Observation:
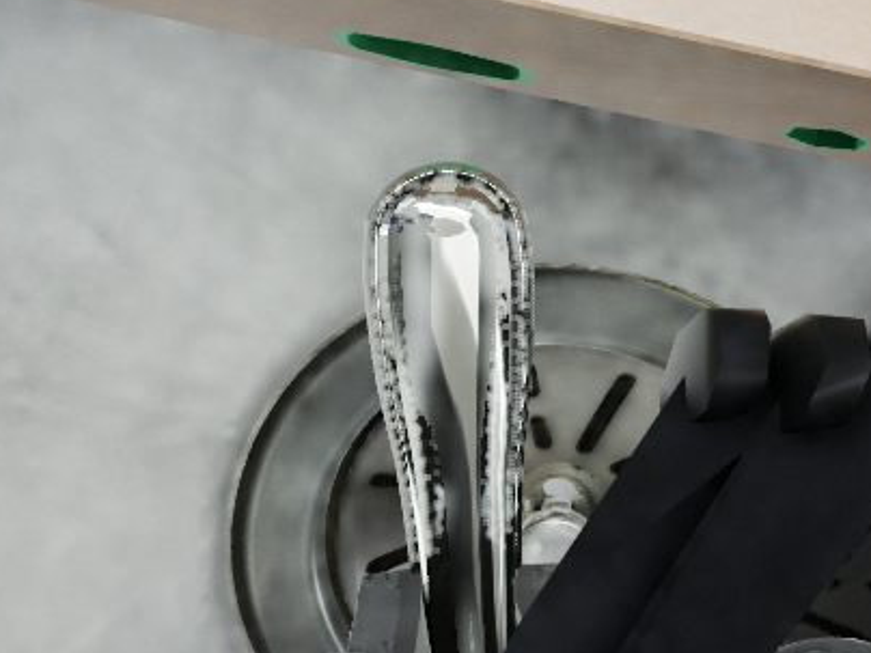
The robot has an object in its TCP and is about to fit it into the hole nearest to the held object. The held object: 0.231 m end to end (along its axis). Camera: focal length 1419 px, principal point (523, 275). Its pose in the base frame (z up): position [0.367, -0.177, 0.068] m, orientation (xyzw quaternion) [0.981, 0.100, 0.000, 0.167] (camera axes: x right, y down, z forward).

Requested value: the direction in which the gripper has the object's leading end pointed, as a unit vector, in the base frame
[-0.25, 0.94, -0.25]
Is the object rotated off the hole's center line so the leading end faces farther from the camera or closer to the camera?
Closer
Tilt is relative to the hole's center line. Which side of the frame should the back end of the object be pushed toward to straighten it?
Left
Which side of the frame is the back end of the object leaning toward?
Right
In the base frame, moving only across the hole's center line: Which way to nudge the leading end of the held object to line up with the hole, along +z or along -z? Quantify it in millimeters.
2.4 mm -z
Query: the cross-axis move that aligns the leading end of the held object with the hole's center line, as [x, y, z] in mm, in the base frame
[-3.7, -1.1, -2.4]
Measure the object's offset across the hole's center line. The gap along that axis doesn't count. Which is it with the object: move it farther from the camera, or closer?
Move it farther from the camera, 2.8 mm.
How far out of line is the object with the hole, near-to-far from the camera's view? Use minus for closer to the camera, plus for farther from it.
-2.8 mm
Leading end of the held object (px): (442, 161)
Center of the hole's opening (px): (433, 57)
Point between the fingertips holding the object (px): (471, 645)
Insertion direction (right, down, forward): [0.19, -0.98, 0.10]
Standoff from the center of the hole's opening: 13.0 mm
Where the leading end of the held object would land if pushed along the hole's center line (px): (463, 57)
